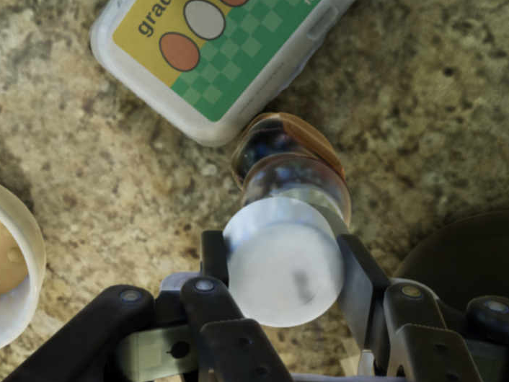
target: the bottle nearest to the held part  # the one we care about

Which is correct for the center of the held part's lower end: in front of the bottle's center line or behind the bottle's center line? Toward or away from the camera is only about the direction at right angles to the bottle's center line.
in front
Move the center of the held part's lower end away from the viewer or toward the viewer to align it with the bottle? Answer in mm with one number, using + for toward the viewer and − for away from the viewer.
-8
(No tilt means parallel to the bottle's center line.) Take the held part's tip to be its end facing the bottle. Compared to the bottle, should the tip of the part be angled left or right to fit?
Right.
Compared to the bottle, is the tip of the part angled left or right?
Left.
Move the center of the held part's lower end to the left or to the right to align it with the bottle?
right
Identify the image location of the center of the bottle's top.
[303, 245]
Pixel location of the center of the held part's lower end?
[276, 250]
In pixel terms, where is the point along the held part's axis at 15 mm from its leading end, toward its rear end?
[282, 270]
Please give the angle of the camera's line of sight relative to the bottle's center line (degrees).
28°
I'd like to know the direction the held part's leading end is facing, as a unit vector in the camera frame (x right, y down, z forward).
[0.03, -0.31, 0.95]
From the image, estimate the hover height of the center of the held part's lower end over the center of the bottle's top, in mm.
16 mm
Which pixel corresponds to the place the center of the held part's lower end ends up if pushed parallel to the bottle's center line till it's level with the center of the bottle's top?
[274, 231]
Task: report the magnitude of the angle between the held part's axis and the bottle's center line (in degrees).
4°
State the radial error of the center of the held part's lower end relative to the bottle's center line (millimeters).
13 mm
